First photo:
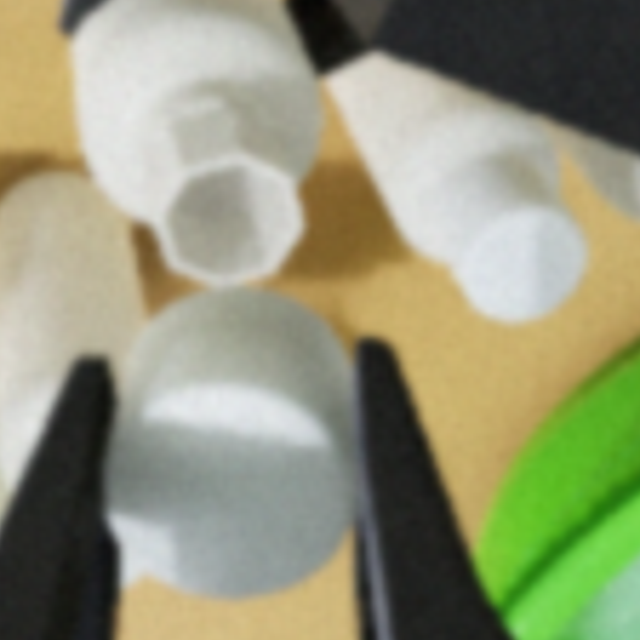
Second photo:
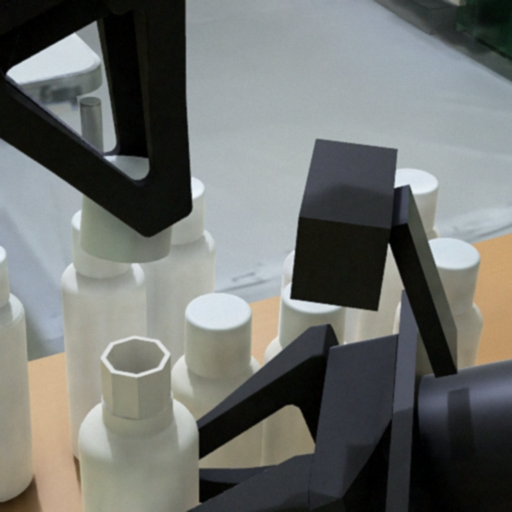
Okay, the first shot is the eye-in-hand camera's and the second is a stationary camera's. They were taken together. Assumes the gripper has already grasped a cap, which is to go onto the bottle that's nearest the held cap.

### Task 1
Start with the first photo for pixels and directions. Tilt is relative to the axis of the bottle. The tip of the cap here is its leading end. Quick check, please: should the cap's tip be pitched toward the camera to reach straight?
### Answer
Yes
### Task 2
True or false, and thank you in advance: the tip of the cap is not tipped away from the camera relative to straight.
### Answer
False
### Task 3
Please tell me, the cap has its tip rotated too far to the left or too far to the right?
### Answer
Too far to the right.
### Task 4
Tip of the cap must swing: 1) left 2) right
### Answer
1
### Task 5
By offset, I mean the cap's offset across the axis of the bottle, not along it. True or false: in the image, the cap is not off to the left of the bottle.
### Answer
False
